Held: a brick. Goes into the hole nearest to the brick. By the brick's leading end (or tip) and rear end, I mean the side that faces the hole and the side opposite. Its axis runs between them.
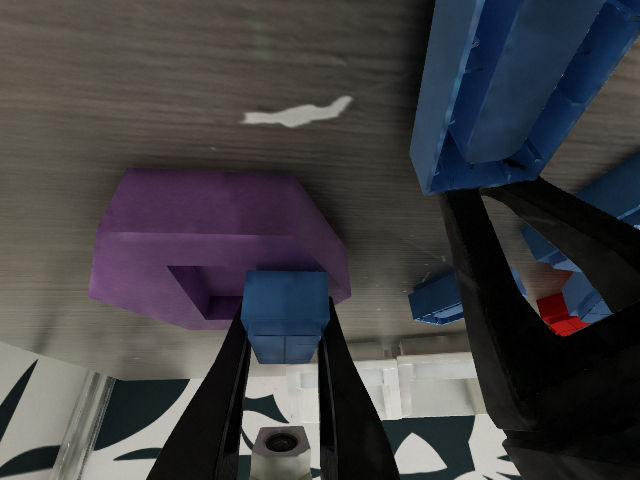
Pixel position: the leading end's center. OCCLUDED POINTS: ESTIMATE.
x=286, y=300

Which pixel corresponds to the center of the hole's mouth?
x=226, y=298

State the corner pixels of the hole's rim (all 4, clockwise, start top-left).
x=166, y=265, x=255, y=266, x=265, y=319, x=205, y=319

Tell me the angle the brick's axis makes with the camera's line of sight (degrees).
69 deg

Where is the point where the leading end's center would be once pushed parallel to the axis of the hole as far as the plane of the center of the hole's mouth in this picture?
x=286, y=295

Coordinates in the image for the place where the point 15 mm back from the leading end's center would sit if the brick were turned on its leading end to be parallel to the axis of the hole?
x=286, y=331

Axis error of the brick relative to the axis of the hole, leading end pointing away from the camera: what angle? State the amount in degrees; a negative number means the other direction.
-1

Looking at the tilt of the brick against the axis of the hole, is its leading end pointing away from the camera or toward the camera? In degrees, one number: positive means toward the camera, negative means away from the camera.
1
